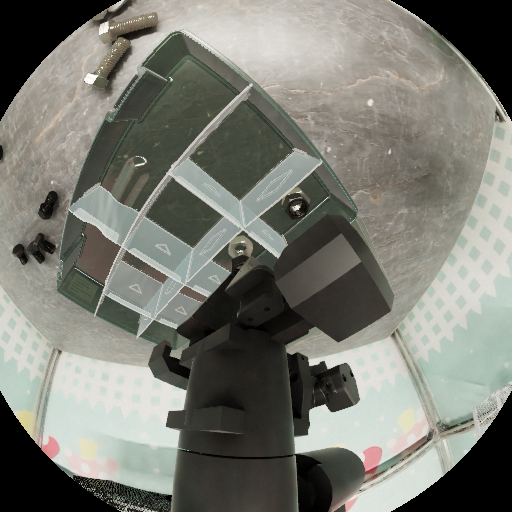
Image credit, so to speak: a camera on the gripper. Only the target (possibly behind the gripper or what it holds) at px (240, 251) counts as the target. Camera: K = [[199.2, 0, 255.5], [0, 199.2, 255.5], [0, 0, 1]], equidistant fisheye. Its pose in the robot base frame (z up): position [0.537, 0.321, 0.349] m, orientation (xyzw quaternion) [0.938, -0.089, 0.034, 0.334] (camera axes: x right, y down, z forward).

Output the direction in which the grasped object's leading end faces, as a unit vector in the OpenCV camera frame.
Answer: [-0.14, -0.66, 0.74]
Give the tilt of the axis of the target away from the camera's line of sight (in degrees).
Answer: 37
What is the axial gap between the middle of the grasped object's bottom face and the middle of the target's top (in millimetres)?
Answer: 15.7
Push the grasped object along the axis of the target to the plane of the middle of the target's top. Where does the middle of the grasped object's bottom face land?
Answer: (240, 253)
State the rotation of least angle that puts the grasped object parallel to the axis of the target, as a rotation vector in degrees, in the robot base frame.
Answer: [-3, 0, 0]
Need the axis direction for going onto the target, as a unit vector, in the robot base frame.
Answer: [0.00, 0.00, -1.00]
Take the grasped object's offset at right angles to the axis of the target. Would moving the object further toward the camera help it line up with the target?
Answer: Yes
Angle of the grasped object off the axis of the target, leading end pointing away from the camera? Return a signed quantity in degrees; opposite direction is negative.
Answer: -3
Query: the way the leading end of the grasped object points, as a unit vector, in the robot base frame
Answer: [0.00, 0.06, -1.00]
